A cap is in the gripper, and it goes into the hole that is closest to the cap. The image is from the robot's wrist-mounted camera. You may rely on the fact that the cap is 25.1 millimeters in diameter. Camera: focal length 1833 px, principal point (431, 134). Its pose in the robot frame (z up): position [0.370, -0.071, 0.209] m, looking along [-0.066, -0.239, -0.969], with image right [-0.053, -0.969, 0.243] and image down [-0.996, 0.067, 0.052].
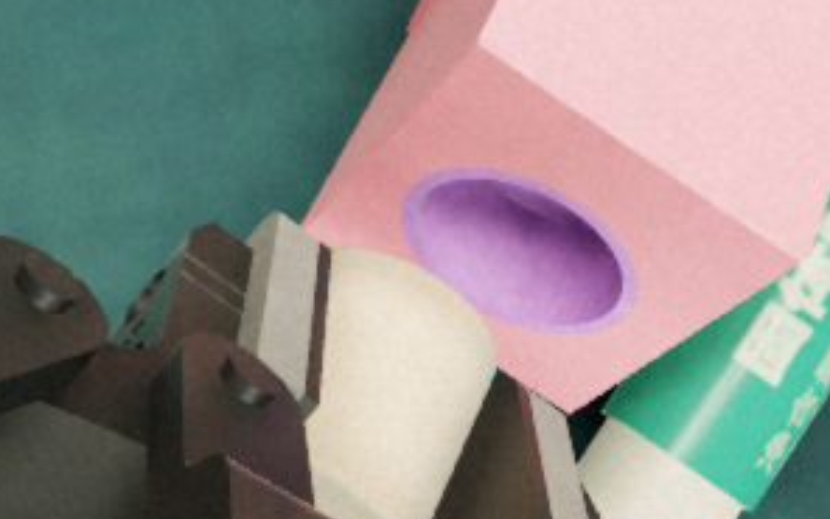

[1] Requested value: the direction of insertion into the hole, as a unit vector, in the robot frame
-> [0.65, -0.56, -0.52]
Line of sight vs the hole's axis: 56°
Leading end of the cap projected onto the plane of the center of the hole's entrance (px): (453, 196)
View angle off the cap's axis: 57°
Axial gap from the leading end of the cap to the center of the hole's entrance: 19.1 mm
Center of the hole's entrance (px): (517, 254)
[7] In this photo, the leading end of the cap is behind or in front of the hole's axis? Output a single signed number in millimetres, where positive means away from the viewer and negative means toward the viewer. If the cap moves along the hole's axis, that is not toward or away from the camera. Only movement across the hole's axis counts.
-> -5.0
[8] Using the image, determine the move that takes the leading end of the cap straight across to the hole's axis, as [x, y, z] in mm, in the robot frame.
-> [-7.5, -7.6, -1.3]
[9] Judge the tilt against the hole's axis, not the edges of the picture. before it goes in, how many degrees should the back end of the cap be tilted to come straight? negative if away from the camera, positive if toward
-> -3°
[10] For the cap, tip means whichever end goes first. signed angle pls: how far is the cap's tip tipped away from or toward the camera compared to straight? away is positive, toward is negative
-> +3°
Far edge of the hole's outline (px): (489, 307)
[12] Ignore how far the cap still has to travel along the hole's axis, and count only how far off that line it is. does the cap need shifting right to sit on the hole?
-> yes
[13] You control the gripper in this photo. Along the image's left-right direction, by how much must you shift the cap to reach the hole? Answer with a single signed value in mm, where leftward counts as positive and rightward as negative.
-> -9.5 mm
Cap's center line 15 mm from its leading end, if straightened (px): (331, 438)
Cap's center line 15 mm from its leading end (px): (334, 435)
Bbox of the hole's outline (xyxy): [414, 178, 622, 325]
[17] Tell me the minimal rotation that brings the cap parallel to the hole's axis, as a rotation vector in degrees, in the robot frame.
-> [-2, -3, 0]
